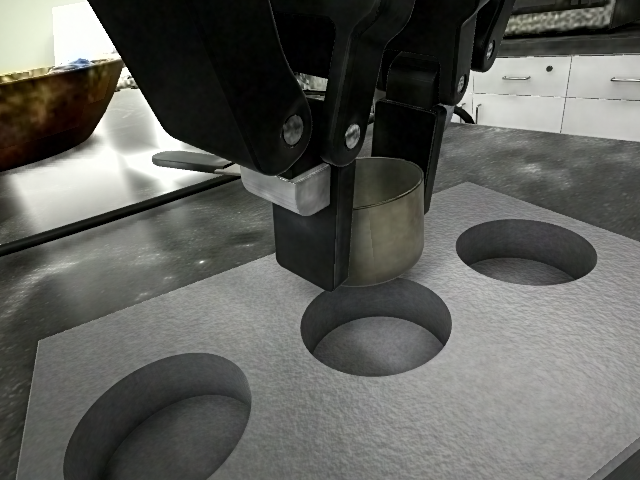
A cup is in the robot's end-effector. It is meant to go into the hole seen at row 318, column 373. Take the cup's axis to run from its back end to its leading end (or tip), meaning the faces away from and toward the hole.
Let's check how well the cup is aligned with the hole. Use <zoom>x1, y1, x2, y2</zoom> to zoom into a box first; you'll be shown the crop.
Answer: <zoom>190, 160, 490, 460</zoom>
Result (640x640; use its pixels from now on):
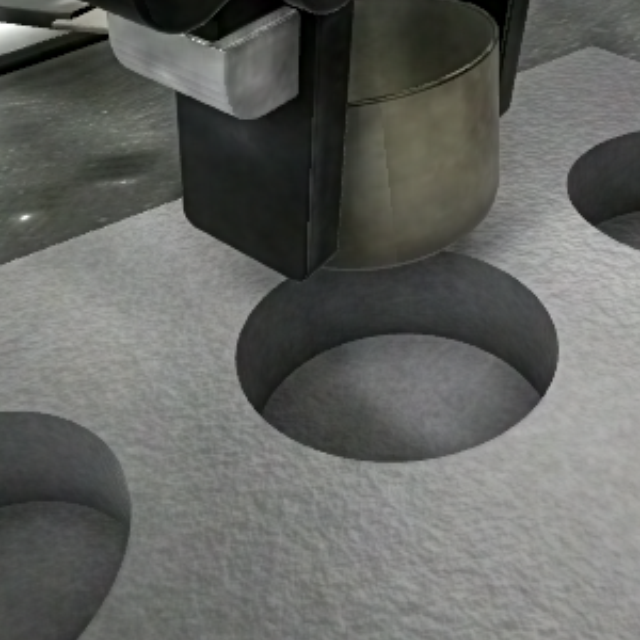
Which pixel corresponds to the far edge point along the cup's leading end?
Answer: (363, 153)
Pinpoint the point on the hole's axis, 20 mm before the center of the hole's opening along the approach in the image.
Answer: (380, 210)
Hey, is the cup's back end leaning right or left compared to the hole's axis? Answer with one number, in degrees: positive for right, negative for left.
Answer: -1
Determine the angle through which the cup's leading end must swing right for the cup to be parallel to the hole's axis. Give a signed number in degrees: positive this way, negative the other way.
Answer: -1
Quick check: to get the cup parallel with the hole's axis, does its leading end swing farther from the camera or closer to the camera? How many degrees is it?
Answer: 0°
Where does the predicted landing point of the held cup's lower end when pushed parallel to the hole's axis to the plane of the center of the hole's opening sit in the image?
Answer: (370, 230)
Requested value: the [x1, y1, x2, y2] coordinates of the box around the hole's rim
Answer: [236, 247, 558, 462]
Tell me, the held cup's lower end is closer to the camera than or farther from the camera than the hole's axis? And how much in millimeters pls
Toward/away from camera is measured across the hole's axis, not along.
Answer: farther, 26.0 mm
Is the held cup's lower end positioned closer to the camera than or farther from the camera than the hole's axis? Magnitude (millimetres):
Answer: farther, 26.0 mm
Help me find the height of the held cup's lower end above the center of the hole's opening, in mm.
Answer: 4.2 mm
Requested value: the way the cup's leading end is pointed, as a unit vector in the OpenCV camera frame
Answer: [0.15, 0.87, 0.48]
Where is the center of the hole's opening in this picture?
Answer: (392, 338)
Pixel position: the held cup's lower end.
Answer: (368, 208)
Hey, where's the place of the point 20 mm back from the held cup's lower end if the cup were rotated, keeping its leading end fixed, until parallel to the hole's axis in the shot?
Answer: (356, 91)
